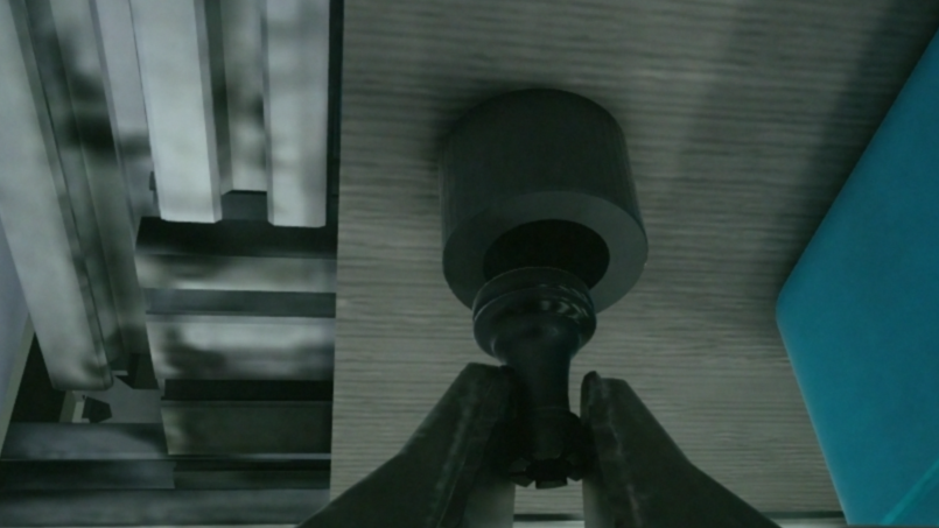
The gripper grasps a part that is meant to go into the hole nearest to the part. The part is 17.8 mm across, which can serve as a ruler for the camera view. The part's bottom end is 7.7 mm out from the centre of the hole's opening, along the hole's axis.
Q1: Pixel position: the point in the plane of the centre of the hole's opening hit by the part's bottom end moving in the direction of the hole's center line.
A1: (527, 262)
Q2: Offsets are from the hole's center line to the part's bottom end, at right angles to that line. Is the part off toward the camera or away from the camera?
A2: toward the camera
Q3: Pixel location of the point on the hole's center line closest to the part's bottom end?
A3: (551, 303)
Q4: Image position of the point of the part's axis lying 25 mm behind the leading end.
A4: (547, 455)
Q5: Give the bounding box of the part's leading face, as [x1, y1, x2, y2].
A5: [472, 264, 591, 334]
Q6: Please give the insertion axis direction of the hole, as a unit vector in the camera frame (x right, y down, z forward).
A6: [-0.11, -0.75, 0.65]
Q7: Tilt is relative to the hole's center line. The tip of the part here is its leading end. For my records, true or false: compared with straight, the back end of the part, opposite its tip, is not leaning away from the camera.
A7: False
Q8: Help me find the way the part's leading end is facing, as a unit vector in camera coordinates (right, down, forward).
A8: [-0.10, -0.80, 0.60]
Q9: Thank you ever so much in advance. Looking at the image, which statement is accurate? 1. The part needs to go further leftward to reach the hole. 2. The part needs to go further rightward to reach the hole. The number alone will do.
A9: 2
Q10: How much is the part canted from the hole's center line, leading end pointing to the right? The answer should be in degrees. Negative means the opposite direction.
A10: +1
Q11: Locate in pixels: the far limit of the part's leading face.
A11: (536, 334)
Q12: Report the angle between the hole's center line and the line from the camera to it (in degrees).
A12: 49 deg
